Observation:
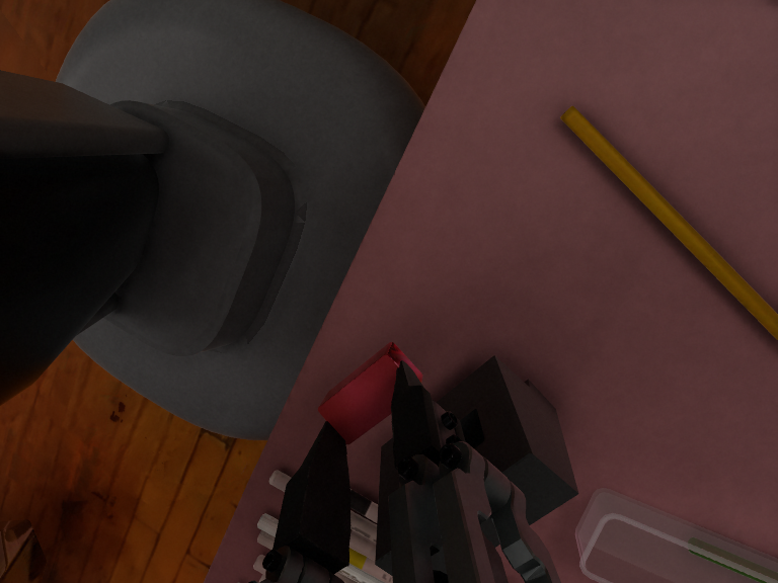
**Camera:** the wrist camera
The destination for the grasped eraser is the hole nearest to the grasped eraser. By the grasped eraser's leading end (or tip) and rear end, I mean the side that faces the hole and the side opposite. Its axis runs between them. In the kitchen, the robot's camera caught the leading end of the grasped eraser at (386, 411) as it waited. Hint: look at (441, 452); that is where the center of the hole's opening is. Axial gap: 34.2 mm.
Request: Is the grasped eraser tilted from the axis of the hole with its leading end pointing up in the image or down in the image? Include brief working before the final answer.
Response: Leading end at (386, 411)
20 mm back along its center line: (354, 375)
If it were straight, that would be at (350, 382)
The difference has a component of 7.7 px up in the image
At about 2.53 px/mm, that's 7.7 / 2.53 = 3.0 mm
Its rear end leans asin(3.0 / 20) = 9° that way, so its leading end points down in the image
Answer: Down
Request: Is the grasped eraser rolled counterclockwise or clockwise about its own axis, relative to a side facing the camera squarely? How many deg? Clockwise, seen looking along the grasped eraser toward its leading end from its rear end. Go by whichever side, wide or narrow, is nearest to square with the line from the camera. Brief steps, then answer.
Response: Across its leading end, its midline runs from (352, 436) to (423, 383)
Square to the camera, that would run from (350, 446) to (421, 377)
So it's rolled about 27° clockwise
Answer: Clockwise, 27°
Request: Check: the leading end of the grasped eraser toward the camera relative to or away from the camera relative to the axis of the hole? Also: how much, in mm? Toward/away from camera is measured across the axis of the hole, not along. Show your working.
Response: Leading end at (386, 411), hole at (441, 452)
Gap along the axis ≈ 34.2 mm
Pushed straight in, it lands at (443, 456)
Its miss has a component of 3.9 px toward the camera
Scale that way ≈ 1.31 px/mm
Offset = 3.9 / 1.31 = 3.0 mm
Answer: Toward, 3.0 mm
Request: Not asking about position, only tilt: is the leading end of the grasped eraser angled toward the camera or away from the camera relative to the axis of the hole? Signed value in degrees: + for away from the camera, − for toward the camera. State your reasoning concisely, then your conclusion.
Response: If it were straight, the grasped eraser would be seen about 66° from end-on
It's seen about 75° from end-on
Its rear end leans 75 - 66 = 9° away from the camera, so its leading end points toward the camera
Answer: -9
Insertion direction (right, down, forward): [0.72, 0.64, 0.25]
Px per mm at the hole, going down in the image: 2.3
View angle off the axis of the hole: 57°
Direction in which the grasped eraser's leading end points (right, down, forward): [0.66, 0.75, 0.07]
